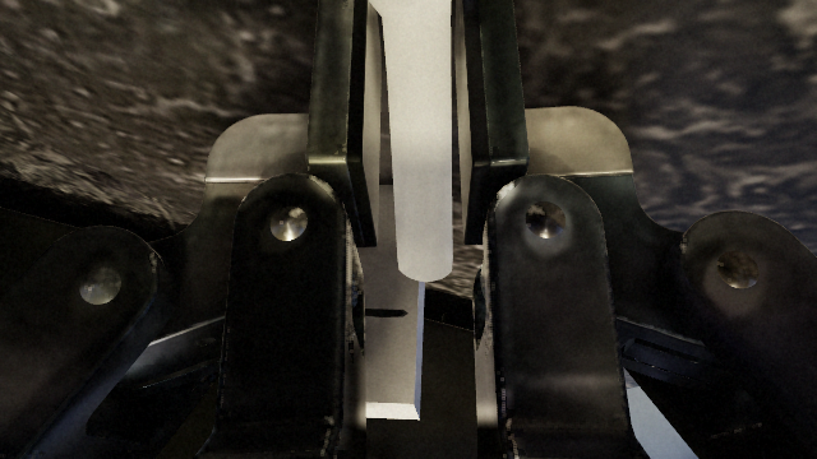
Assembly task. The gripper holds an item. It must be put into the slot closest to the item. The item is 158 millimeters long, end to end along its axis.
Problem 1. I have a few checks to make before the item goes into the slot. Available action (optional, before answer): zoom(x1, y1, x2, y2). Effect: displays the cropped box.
zoom(370, 170, 580, 380)
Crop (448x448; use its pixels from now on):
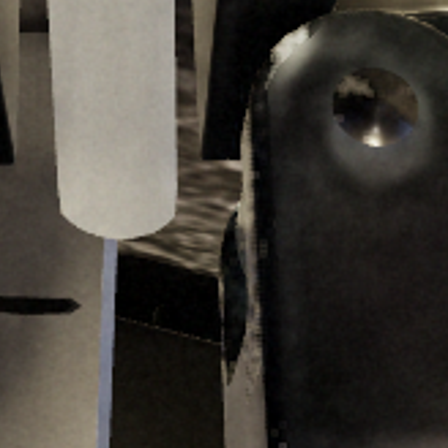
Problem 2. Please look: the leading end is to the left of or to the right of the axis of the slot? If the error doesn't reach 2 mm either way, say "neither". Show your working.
Leading end at (119, 233), slot at (27, 306)
Gap along the axis ≈ 43.0 mm
Pushed straight in, it lands at (130, 329)
Its miss has a component of 94.6 px right
Scale that way ≈ 6.91 px/mm
Offset = 94.6 / 6.91 = 13.7 mm
Answer: right
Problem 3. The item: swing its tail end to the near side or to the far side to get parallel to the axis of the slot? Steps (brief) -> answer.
If it were straight, the item would be seen about 19° from end-on
It's seen about 27° from end-on
Its tail end leans 27 - 19 = 8° to the far side, so its leading end points to the near side
Answer: near side
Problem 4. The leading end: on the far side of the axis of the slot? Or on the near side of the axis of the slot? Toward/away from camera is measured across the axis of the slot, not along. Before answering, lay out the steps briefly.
Leading end at (119, 233), slot at (27, 306)
Gap along the axis ≈ 43.0 mm
Pushed straight in, it lands at (130, 329)
Its miss has a component of 47.1 px to the near side
Scale that way ≈ 6.68 px/mm
Offset = 47.1 / 6.68 = 7.1 mm
Answer: near side
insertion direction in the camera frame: [0.06, 0.40, 0.92]
